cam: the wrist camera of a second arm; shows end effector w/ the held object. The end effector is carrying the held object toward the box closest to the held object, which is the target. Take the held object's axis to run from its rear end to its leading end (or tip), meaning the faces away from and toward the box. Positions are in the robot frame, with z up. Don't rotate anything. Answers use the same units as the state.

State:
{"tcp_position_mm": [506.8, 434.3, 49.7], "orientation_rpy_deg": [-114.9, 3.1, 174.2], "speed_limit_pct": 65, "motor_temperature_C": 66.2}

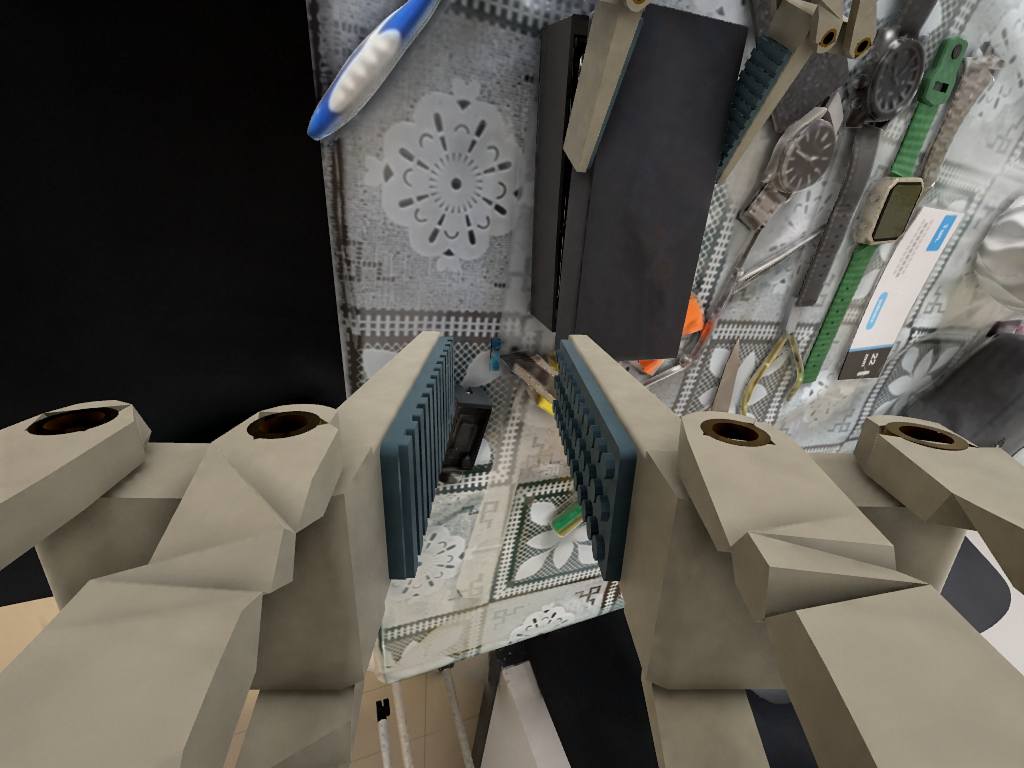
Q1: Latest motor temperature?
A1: 66.2 C

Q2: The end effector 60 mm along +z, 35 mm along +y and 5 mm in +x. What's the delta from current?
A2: [5.0, 35.0, 60.0]
